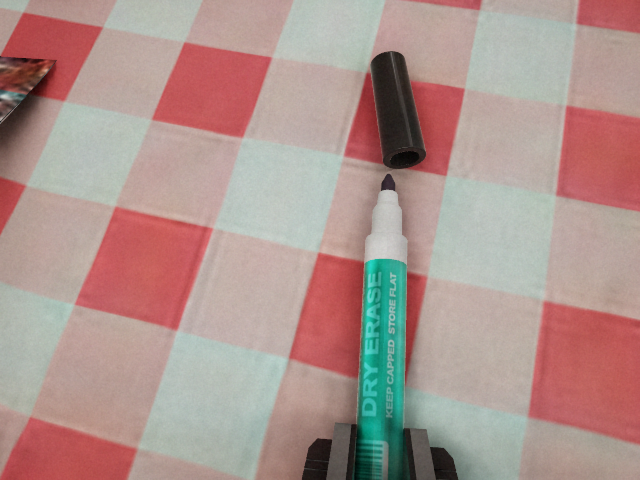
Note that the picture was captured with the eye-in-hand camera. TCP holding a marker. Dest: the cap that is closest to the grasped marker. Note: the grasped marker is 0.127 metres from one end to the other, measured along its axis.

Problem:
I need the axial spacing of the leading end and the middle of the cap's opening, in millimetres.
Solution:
5 mm
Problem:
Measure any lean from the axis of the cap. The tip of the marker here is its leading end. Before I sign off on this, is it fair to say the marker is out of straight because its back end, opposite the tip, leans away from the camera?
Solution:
No
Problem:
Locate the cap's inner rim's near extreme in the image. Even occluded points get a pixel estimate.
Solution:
(403, 151)
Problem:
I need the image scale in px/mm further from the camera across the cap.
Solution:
1.2
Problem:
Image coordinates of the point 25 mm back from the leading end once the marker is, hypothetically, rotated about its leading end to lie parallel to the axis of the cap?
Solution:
(398, 236)
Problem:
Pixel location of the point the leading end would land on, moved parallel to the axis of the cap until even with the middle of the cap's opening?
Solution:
(386, 161)
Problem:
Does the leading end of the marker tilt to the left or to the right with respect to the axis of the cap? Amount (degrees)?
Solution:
right, 10 degrees
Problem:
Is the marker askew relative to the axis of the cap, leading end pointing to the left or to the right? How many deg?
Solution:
right, 10 degrees
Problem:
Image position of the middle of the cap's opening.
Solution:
(404, 158)
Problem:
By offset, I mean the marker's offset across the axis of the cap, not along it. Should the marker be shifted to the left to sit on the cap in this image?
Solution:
No
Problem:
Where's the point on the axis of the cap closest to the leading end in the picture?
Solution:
(406, 171)
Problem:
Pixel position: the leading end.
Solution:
(388, 174)
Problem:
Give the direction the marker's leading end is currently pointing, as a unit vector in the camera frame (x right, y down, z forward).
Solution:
[0.08, -0.92, 0.38]
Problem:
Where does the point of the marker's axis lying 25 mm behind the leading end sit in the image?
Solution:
(386, 236)
